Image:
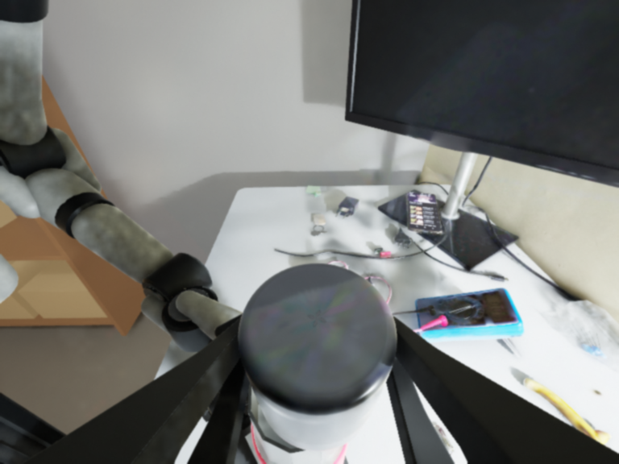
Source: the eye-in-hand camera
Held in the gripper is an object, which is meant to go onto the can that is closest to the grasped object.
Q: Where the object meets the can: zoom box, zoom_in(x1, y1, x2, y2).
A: zoom_in(220, 234, 450, 464)
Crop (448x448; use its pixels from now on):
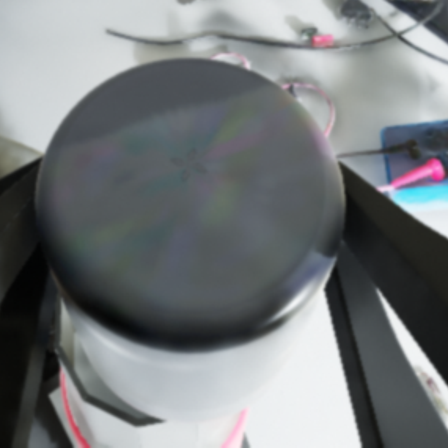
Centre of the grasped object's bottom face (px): (188, 276)
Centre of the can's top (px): (154, 299)
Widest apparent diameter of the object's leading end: 251 px
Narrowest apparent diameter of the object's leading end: 231 px
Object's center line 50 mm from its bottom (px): (188, 166)
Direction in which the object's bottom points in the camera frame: [0.02, 0.74, 0.67]
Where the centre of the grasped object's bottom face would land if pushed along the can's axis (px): (188, 287)
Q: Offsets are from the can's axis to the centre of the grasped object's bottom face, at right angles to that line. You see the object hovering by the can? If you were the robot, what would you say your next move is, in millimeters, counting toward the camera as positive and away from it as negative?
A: +2 mm
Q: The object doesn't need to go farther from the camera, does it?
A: No, it doesn't.
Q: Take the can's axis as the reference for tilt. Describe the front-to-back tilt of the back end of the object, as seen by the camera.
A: Leaning toward the camera
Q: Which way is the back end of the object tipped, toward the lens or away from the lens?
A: Toward the lens
